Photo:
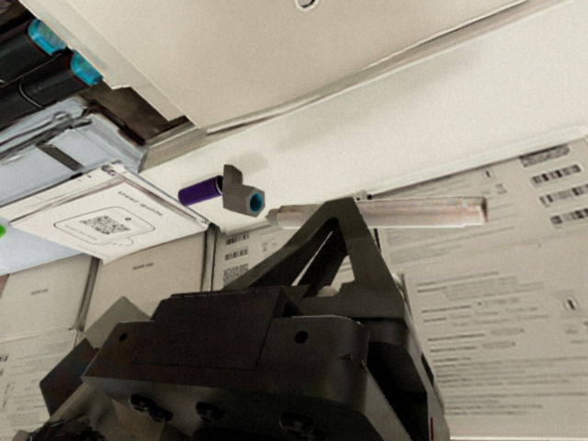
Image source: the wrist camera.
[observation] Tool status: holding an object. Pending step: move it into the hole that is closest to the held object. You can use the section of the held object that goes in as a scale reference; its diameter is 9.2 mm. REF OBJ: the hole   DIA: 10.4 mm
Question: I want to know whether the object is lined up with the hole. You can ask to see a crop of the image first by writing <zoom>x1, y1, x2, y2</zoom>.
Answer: <zoom>220, 150, 320, 250</zoom>
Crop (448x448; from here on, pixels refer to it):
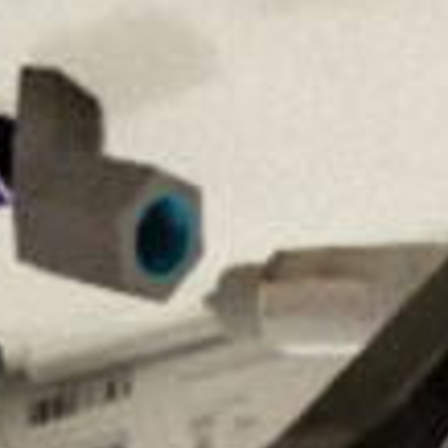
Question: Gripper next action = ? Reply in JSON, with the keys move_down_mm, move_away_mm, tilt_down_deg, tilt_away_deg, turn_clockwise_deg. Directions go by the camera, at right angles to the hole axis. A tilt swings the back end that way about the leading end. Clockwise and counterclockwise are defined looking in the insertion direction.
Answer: {"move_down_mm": -6.9, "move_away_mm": 2.3, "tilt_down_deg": 12, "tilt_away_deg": 3, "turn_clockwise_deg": 0}
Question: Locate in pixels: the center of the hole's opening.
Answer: (163,236)
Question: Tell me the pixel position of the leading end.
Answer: (204,302)
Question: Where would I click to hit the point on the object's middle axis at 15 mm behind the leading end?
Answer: (302,299)
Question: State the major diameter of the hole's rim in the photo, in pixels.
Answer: 82 px
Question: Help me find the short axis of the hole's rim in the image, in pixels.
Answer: 53 px
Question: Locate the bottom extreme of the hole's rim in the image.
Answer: (153,276)
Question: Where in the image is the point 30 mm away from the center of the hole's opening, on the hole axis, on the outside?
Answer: (353,280)
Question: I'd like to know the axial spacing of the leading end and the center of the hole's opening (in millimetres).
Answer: 11 mm
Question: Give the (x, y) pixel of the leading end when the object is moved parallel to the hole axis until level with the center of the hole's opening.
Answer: (139,286)
